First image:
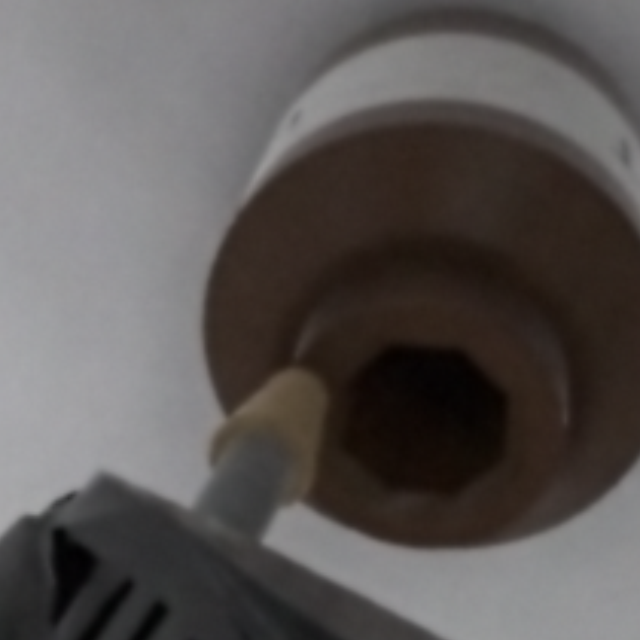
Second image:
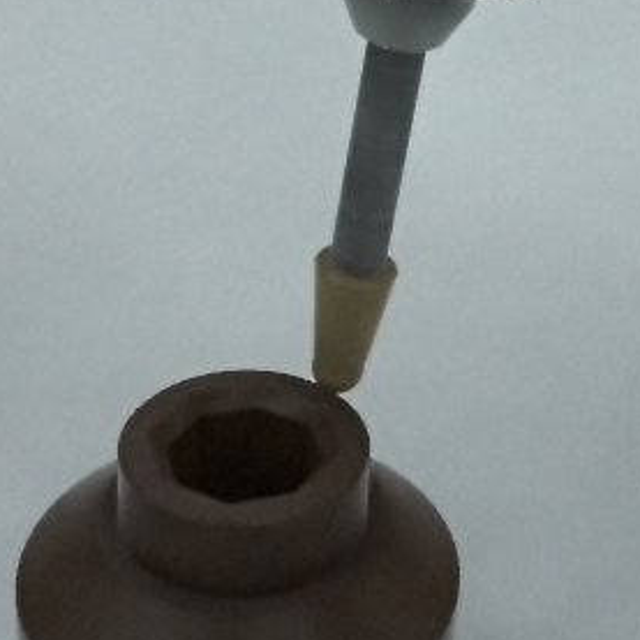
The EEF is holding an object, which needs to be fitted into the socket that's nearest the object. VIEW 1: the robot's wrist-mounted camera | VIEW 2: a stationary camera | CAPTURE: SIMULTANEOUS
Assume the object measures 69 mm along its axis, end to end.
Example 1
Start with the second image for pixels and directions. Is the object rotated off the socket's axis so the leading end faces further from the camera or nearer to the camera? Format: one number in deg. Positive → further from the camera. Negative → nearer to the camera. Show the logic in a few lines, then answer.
Leading end at [334, 388]
30 mm back along its center line: [388, 93]
If it were straight, that would be at [349, 91]
The difference has a component of 1.4 px further from the camera
At about 5.16 px/mm, that's 1.4 / 5.16 = 0.3 mm
Its back end leans asin(0.3 / 30) = 1° that way, so its leading end points nearer to the camera
So: -1
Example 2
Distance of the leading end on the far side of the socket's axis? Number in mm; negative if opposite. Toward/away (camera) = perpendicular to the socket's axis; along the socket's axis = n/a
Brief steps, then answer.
The second image: leading end at [334, 388], socket at [245, 440]
The first image: leading end at [302, 388], socket at [421, 430]
Let g be the gap along the axis, d the offset away from the second image's camera, and s the offset to the right in the second image
s ≈ 7.7 mm
In the second image it looks 4.6 mm out along the axis: 0.8 g + 0.61 d - 0.02 s = 4.6
In the first image it looks -9.4 mm across the axis (right is positive): -0.8 d - 0.61 s = -9.4
Solving: g = 1.5 mm, d = 5.9 mm
So: 5.9
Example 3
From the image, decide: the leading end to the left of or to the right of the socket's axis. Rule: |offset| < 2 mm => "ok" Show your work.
Leading end at [334, 388], socket at [245, 440]
Gap along the axis ≈ 1.5 mm
Pushed straight in, it lands at [333, 401]
Its miss has a component of 86.1 px to the right
Scale that way ≈ 11.21 px/mm
Offset = 86.1 / 11.21 = 7.7 mm
So: Right
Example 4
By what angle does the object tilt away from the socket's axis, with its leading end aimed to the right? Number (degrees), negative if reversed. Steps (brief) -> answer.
Leading end at [334, 388]
30 mm back along its center line: [388, 93]
If it were straight, that would be at [349, 91]
The difference has a component of 38.7 px to the right
At about 11.95 px/mm, that's 38.7 / 11.95 = 3.2 mm
Its back end leans asin(3.2 / 30) = 6° that way, so its leading end points to the left
So: -6
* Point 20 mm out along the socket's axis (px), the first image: [392, 579]
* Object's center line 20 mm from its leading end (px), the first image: [235, 507]
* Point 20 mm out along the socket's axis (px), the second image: [250, 243]
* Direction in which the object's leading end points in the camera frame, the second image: [-0.19, 0.89, 0.40]
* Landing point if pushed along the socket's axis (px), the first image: [305, 379]
